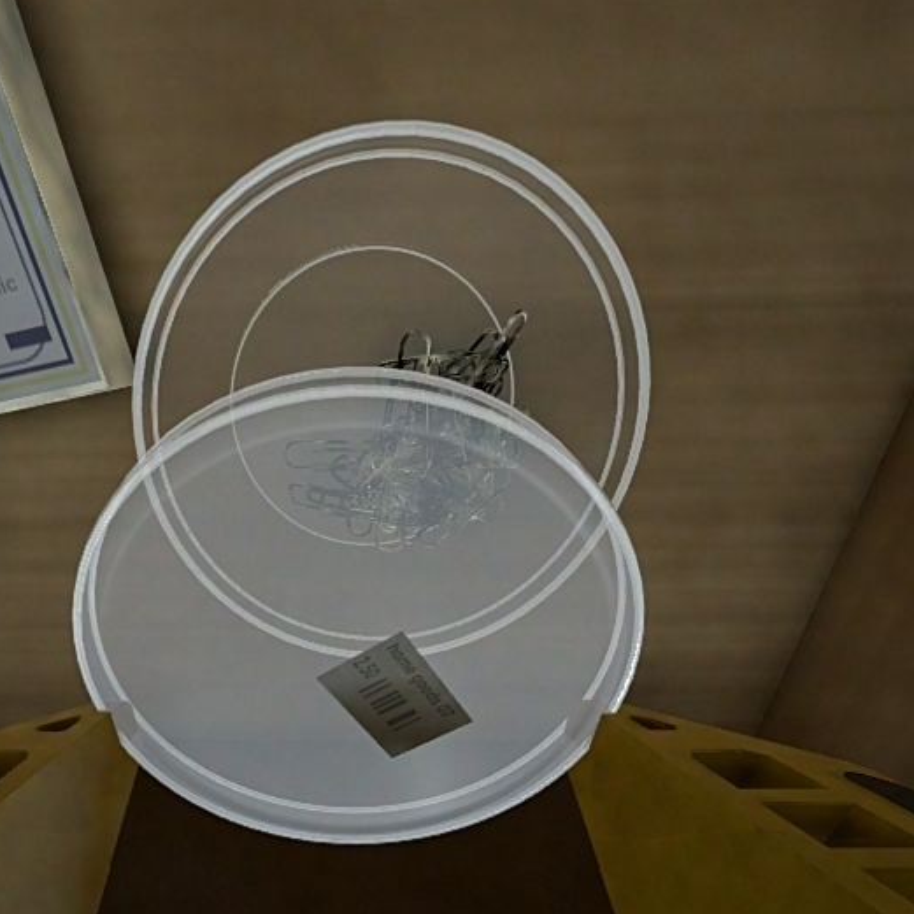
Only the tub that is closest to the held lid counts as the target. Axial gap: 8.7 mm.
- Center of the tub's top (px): [385, 448]
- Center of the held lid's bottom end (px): [351, 646]
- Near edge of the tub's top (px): [352, 118]
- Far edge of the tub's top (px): [406, 660]
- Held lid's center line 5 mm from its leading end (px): [352, 663]
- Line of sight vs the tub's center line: 11°
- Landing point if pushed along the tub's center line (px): [351, 621]

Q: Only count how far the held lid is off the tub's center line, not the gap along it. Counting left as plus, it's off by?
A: 10.0 mm

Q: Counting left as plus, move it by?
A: -10.0 mm

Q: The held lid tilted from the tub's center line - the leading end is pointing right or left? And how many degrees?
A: Right, 1°

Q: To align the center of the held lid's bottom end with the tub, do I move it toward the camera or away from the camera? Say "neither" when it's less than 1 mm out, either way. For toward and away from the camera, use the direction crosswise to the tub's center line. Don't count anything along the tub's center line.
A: Toward

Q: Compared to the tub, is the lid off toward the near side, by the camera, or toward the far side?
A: Toward the far side, 32.4 mm.

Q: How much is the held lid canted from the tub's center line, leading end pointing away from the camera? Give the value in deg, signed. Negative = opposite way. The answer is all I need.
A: -5
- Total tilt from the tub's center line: 5°
